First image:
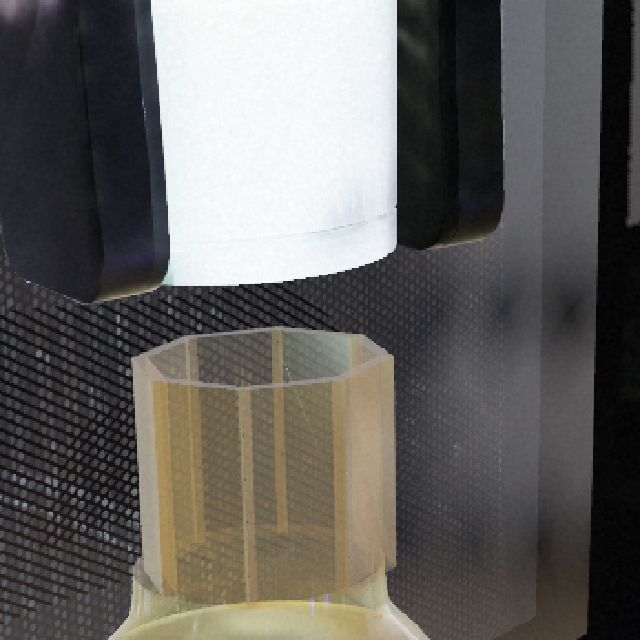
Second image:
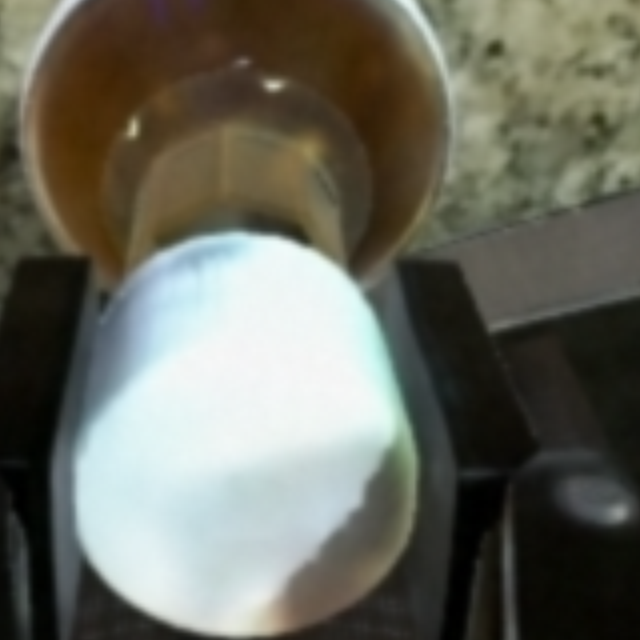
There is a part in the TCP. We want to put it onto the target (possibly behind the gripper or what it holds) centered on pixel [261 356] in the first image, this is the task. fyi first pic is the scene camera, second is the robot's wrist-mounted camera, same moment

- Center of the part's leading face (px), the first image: (236, 252)
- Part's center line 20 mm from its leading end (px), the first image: (226, 39)
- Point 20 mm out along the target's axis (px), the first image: (254, 147)
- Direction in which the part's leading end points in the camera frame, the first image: [0.07, 0.94, 0.33]
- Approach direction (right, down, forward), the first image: [0.06, 0.95, 0.32]
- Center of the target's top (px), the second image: (234, 296)
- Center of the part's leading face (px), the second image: (238, 368)
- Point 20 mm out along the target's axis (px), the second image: (234, 393)
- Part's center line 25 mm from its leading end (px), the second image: (243, 519)
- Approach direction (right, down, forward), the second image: [-0.02, -0.40, 0.92]
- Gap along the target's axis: 10 mm
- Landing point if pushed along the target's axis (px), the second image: (237, 322)
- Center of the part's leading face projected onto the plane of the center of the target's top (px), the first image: (240, 351)
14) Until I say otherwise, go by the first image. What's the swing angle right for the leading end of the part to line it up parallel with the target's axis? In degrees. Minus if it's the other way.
-1
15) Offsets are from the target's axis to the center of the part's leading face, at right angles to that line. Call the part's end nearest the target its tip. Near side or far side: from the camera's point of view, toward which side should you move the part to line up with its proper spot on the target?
Near side
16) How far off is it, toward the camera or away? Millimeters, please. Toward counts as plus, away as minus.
-3 mm
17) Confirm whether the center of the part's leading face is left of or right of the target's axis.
Left
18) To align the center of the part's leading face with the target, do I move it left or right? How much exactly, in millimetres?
Right, 2 mm
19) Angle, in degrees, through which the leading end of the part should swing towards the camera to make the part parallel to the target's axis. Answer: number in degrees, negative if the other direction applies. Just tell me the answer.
1
